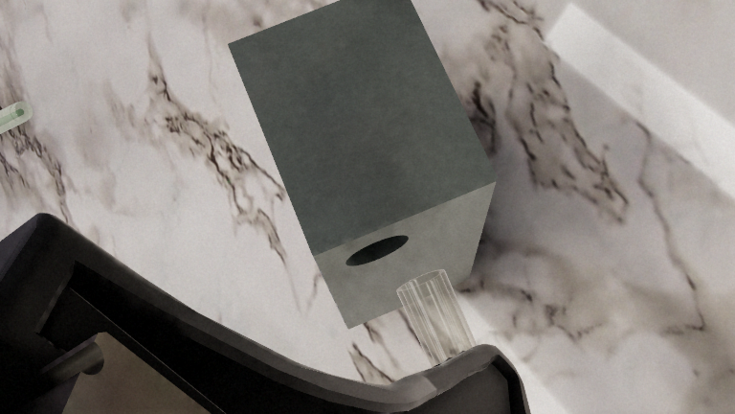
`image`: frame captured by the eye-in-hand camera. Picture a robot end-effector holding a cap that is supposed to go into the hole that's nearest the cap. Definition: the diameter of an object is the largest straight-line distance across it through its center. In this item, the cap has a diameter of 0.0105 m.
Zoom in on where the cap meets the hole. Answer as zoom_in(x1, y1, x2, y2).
zoom_in(310, 150, 550, 390)
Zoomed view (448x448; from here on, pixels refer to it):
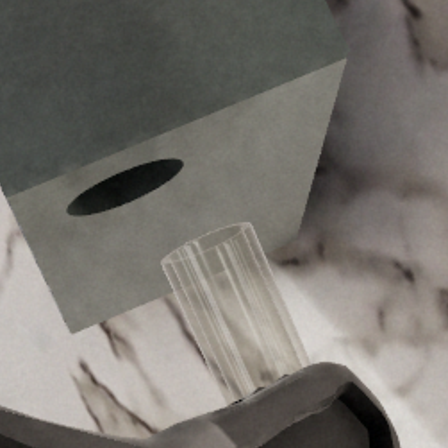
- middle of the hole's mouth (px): (125, 187)
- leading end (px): (205, 242)
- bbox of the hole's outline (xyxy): [66, 158, 183, 216]
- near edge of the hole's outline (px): (117, 173)
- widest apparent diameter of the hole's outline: 127 px
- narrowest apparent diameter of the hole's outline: 31 px
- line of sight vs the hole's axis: 76°
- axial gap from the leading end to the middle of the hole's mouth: 9.1 mm
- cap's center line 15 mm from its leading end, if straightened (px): (263, 373)
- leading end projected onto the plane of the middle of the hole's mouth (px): (172, 167)

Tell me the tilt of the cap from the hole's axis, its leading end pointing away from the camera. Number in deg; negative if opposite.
-1

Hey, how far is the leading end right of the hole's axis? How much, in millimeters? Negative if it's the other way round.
+5.6

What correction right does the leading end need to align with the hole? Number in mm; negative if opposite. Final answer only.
-5.6
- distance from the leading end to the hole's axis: 5.6 mm
